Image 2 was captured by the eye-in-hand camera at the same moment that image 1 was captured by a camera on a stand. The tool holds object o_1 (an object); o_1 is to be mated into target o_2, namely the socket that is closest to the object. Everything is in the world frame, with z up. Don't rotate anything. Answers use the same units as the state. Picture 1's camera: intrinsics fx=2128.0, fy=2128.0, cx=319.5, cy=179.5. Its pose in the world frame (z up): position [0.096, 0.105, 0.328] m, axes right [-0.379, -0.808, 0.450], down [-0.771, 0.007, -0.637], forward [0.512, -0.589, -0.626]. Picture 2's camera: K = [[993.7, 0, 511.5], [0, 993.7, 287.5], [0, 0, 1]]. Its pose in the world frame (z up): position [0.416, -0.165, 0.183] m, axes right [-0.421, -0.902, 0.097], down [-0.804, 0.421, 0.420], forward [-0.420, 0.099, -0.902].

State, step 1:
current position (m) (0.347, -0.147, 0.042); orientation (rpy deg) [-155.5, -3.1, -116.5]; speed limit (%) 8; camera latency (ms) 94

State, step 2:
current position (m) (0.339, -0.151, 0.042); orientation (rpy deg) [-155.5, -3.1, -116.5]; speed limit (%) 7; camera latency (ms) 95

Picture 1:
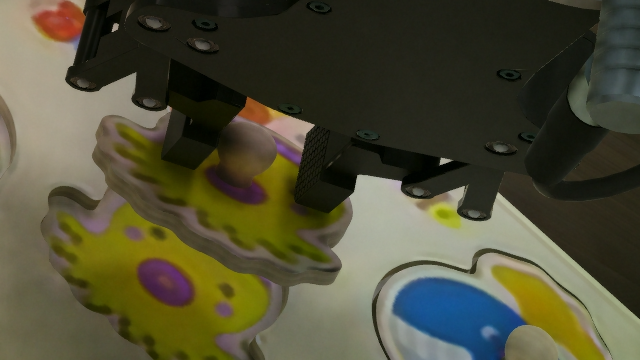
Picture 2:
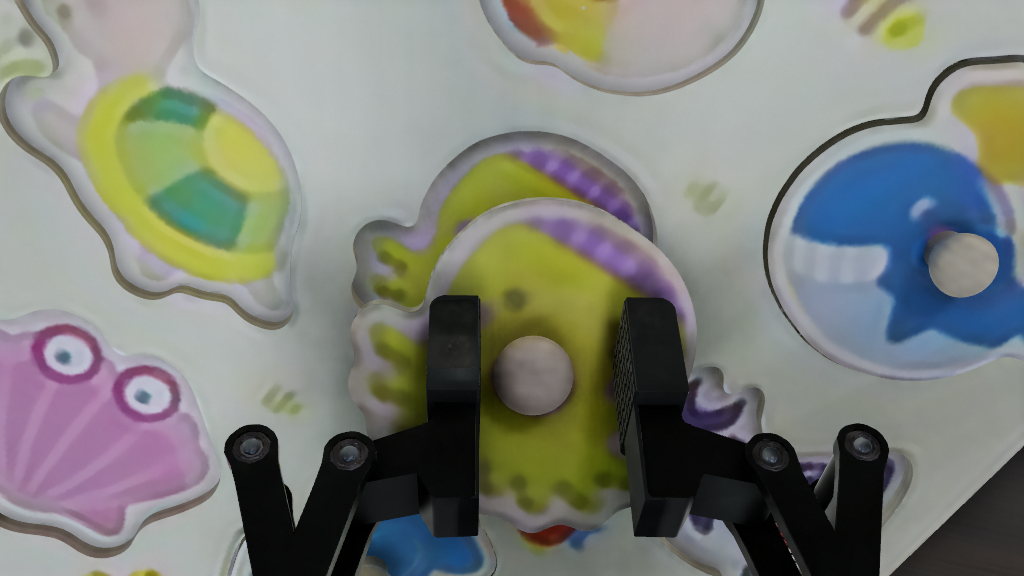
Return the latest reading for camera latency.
95 ms

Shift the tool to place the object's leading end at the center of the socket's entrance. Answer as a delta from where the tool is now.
(0.003, -0.002, -0.029)

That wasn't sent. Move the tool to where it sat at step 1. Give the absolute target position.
(0.347, -0.147, 0.042)
